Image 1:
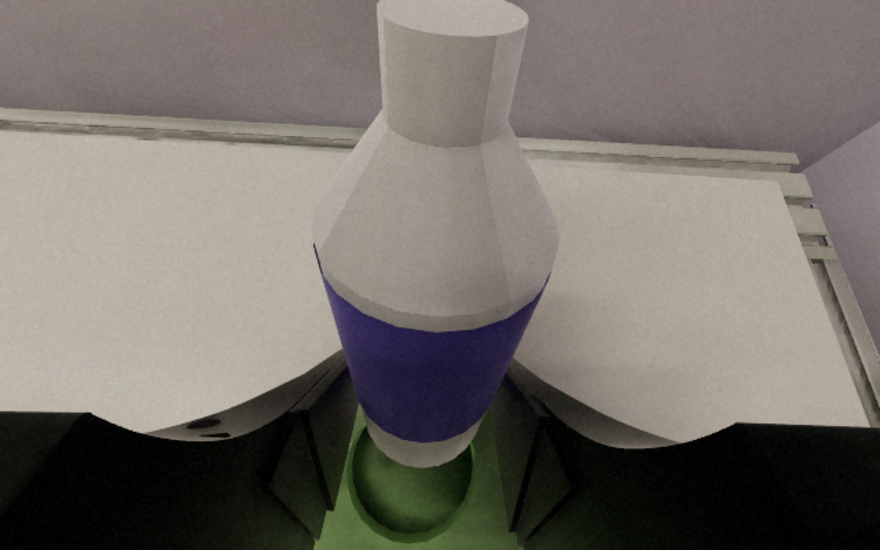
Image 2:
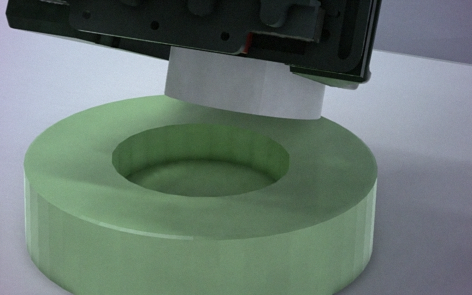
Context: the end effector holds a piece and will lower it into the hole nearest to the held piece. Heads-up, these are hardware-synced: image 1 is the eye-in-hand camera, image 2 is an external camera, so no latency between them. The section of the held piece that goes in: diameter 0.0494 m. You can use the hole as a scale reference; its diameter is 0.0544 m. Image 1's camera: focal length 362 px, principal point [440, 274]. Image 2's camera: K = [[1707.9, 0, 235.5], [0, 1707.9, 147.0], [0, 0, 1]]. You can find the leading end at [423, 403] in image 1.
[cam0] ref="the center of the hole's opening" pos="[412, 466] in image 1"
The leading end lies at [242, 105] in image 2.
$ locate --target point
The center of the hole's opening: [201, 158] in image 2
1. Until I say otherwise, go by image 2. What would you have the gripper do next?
Tilt the piece's back end 7 degrees left and 17 degrees towards the camera, pivoting on its leading end. Move the piece 12.2 mm left and 22.1 mm towards the camera. Then slide it straight in.

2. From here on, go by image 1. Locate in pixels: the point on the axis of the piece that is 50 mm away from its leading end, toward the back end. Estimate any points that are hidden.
[427, 345]

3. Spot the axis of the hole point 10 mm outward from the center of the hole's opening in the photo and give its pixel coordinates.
[411, 469]

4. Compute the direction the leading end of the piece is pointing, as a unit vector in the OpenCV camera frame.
[-0.06, 0.64, 0.77]

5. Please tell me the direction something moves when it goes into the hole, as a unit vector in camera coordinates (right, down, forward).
[-0.04, 0.36, 0.93]

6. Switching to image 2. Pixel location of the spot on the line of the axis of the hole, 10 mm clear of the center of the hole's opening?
[201, 128]

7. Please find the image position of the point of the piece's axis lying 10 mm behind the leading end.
[246, 74]

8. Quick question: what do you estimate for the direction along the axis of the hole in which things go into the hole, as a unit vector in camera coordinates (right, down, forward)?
[-0.03, 0.91, 0.40]

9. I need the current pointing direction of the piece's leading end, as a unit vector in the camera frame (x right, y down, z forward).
[-0.15, 0.98, 0.11]

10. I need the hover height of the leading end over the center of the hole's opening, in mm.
8.8 mm

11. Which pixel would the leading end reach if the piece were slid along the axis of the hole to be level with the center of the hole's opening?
[241, 131]

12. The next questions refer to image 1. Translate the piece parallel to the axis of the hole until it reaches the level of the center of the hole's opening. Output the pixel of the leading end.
[423, 403]

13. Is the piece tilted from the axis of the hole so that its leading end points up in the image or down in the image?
down

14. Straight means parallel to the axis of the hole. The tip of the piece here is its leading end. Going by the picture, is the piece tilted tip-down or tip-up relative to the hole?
tip-down
